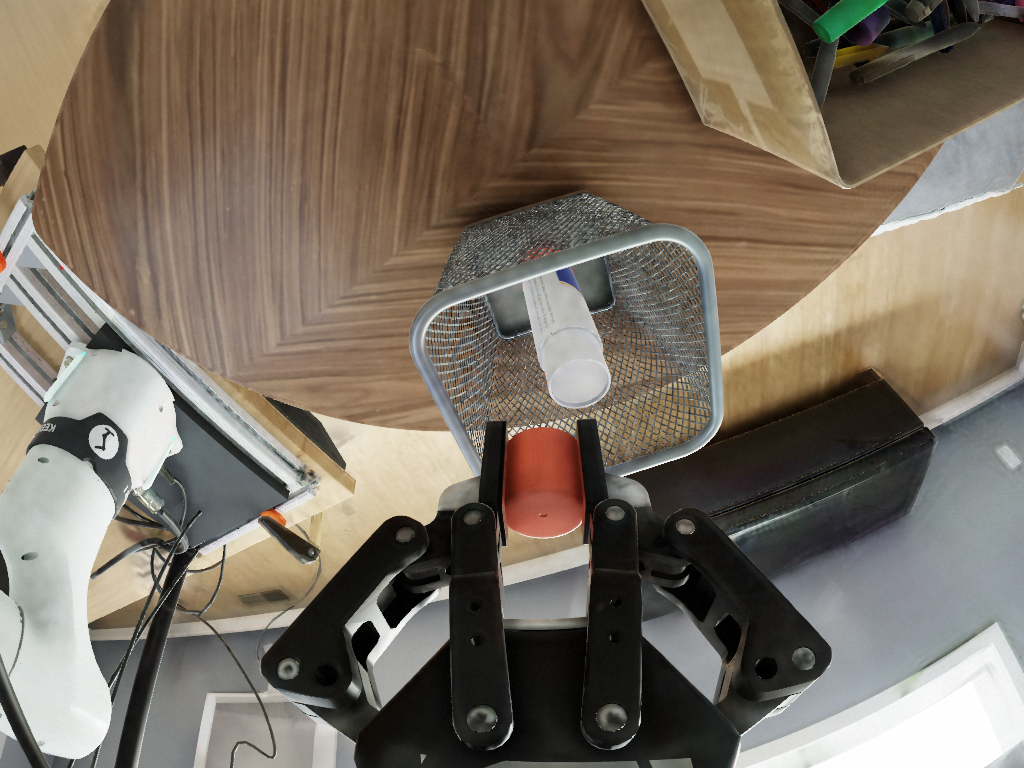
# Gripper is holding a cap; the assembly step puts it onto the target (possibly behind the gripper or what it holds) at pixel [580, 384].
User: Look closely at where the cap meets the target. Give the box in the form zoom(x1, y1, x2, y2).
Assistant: zoom(440, 310, 680, 550)
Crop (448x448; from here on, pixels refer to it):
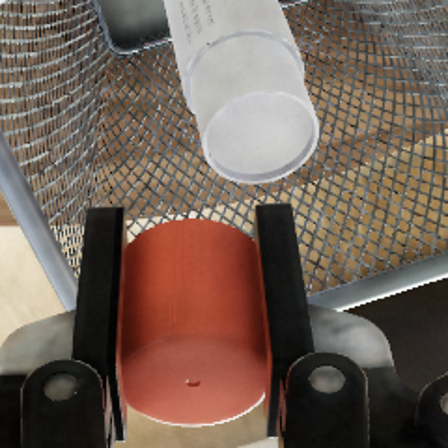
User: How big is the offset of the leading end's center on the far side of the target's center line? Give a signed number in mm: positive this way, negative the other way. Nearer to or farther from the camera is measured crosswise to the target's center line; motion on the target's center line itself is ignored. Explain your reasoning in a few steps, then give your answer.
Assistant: Leading end at (191, 270), target at (261, 139)
Gap along the axis ≈ 21.7 mm
Pushed straight on, it lands at (178, 192)
Its miss has a component of 32.8 px away from the camera
Scale that way ≈ 3.85 px/mm
Offset = 32.8 / 3.85 = 8.5 mm
So: 8.5
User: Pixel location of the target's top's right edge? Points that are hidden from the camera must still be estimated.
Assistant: (319, 125)
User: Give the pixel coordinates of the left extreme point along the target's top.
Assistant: (203, 152)
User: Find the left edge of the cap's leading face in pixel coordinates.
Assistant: (121, 280)
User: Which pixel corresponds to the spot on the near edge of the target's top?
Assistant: (252, 92)
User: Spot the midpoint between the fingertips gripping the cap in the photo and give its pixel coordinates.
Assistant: (191, 244)
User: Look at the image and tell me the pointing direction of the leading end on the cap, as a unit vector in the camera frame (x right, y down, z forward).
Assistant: [0.03, -0.62, 0.79]
